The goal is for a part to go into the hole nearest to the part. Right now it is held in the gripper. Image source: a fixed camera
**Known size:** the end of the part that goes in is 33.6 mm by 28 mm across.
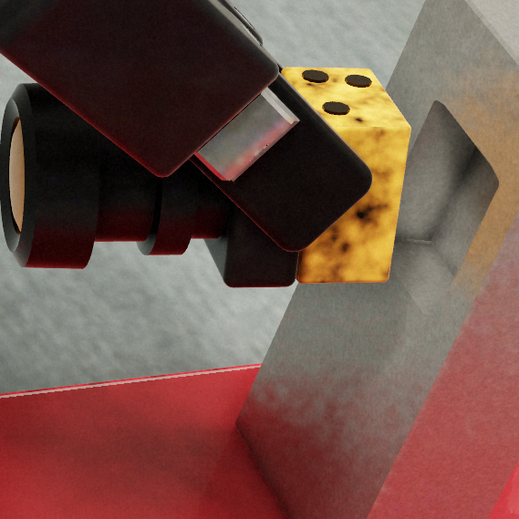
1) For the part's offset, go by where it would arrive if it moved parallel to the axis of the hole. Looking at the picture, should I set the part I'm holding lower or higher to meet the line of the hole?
lower

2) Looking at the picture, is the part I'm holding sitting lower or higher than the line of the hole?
higher
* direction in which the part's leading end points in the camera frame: [0.94, -0.02, 0.33]

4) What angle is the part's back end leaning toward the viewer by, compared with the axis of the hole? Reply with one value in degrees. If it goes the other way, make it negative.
-15

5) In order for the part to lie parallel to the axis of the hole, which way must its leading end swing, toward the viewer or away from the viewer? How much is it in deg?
away, 15 degrees
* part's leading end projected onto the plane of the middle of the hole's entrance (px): (428, 179)
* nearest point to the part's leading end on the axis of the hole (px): (386, 204)

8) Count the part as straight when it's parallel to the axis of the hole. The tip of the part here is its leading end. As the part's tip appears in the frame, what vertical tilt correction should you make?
Tip tilted down

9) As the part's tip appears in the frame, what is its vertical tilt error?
Tip tilted up
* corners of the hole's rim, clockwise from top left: (436, 94), (502, 179), (431, 325), (370, 237)
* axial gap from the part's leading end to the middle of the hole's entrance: 11.1 mm

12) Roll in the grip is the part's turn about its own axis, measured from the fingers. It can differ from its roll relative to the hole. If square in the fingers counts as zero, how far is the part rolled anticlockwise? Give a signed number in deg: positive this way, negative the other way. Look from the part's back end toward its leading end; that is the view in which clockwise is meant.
0

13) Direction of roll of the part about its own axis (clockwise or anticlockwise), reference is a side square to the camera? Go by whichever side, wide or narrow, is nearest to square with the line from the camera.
clockwise
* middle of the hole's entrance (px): (433, 209)
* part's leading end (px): (380, 174)

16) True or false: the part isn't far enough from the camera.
False
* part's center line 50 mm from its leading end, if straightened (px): (149, 149)
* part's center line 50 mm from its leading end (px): (123, 174)

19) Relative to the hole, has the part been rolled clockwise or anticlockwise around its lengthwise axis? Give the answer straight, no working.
anticlockwise

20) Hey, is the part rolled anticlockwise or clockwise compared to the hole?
anticlockwise
